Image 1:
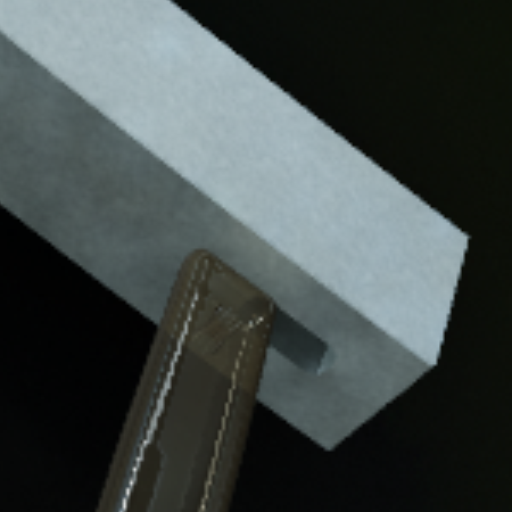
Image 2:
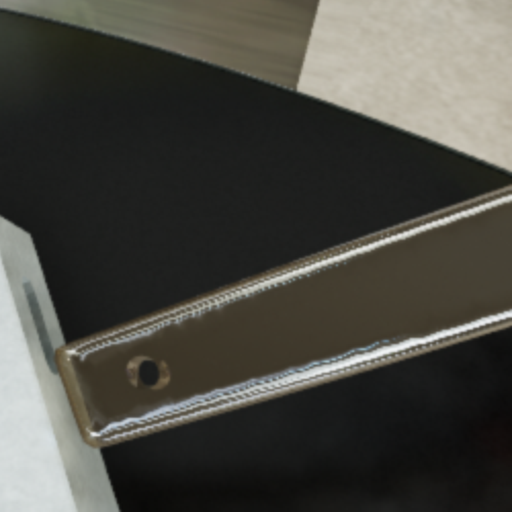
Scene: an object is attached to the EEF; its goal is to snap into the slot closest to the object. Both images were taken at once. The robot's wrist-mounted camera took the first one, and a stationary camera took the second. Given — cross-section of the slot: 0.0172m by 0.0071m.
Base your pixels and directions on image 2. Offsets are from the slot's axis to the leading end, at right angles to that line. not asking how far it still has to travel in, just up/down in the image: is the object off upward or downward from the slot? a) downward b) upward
a

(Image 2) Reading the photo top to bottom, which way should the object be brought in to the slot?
Toward the top

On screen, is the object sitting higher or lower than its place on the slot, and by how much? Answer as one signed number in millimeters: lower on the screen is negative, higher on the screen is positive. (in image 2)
-12 mm

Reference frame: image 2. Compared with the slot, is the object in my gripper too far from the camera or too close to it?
It's too close to the camera.

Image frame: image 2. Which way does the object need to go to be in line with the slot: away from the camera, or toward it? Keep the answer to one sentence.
It needs to go away from the camera.

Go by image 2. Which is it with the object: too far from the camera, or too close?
Too close to the camera, 5 mm.

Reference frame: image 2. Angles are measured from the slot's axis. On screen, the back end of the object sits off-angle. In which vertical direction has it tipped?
Up

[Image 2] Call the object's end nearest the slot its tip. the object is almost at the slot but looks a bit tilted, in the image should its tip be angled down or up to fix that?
its tip should be angled up.

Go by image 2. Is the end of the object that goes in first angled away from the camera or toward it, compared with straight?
away

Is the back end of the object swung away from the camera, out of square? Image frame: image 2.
No

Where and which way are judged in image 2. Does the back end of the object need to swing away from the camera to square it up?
Yes
